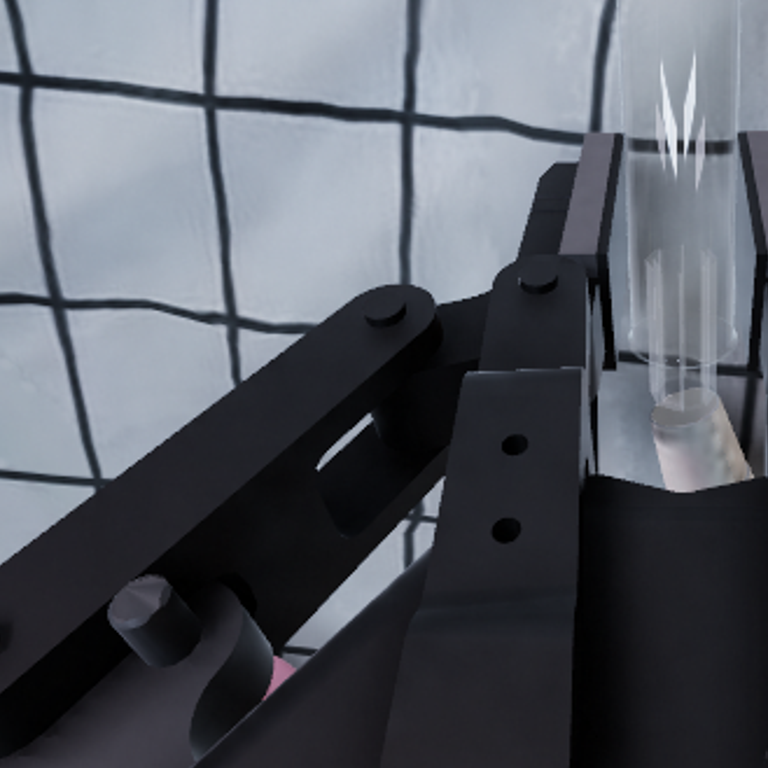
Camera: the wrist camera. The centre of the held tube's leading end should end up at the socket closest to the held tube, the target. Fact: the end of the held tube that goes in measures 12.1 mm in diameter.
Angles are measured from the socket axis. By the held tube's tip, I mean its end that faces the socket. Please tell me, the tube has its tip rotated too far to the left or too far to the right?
Too far to the left.
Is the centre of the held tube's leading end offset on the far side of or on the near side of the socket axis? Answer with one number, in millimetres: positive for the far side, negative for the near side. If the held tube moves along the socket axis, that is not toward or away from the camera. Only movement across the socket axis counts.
-1.9
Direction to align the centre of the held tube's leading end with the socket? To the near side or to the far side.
Far side
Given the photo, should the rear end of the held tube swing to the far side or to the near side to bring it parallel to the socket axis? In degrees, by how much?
Far side, 8°
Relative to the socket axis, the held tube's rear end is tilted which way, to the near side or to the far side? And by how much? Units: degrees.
Near side, 8°
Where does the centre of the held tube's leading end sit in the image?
(683, 392)
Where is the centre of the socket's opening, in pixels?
(684, 407)
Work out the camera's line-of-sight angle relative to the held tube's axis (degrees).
55°
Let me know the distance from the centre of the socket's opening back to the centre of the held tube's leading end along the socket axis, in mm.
4.3 mm
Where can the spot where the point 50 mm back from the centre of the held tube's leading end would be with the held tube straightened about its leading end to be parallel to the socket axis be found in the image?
(606, 152)
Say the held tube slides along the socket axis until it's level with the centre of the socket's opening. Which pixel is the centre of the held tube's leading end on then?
(689, 410)
